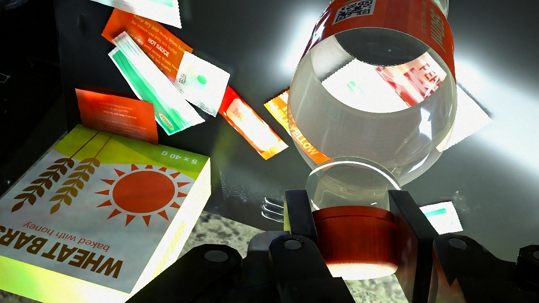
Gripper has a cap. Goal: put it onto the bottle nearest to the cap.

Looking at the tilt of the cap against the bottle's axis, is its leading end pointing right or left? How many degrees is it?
12 degrees left
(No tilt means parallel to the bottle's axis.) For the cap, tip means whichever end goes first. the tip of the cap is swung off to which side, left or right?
left
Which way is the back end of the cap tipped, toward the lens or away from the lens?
Away from the lens
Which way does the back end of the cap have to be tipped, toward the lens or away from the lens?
Toward the lens
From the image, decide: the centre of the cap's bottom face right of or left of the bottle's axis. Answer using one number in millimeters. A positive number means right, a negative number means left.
-0.1
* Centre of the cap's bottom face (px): [348, 219]
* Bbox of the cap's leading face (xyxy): [303, 205, 394, 231]
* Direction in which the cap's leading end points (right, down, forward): [0.02, -0.91, 0.42]
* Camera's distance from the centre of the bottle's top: 16.8 cm
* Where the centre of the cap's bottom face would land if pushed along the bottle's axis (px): [352, 198]
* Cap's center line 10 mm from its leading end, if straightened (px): [344, 242]
